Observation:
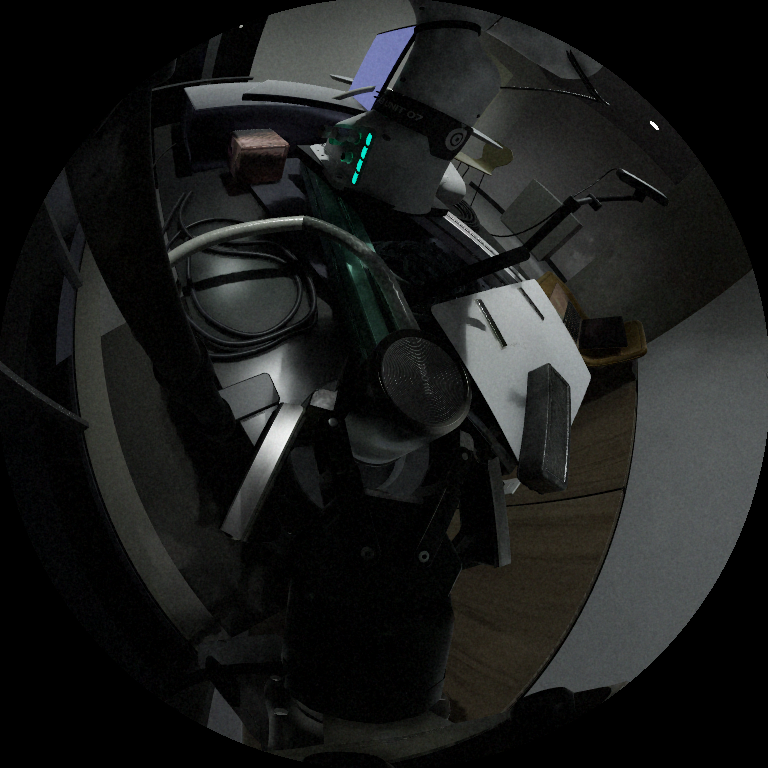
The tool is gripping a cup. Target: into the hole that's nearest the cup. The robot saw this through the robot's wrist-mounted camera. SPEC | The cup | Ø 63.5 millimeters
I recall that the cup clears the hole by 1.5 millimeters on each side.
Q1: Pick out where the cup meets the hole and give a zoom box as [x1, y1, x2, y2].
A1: [210, 340, 460, 590]
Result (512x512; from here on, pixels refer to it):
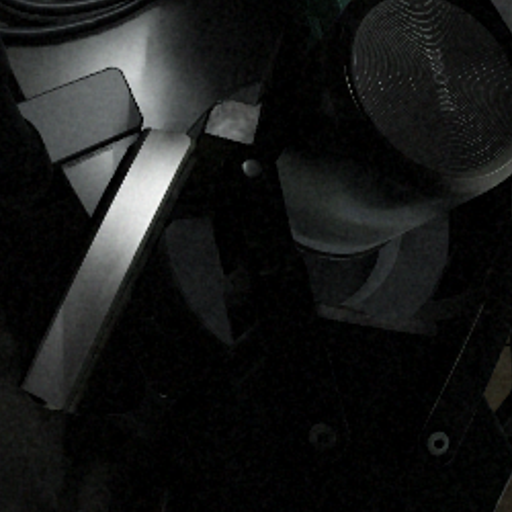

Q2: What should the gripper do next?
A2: Move the cup 15.4 mm down in the image. Then push it straight in.

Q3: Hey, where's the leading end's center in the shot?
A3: [334, 165]

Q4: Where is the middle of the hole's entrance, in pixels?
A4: [317, 218]

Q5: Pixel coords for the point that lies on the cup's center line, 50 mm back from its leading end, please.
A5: [404, 108]

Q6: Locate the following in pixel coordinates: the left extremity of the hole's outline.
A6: [223, 208]

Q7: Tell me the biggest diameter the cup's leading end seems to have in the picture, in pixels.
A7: 187 px

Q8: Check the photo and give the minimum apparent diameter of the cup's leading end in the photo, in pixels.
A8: 166 px

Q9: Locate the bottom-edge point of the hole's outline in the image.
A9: [316, 312]

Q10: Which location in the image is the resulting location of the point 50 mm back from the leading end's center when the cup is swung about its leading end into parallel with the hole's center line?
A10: [403, 114]

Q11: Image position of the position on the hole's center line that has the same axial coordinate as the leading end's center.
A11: [331, 210]

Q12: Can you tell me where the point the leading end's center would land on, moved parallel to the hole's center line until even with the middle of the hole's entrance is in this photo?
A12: [320, 176]
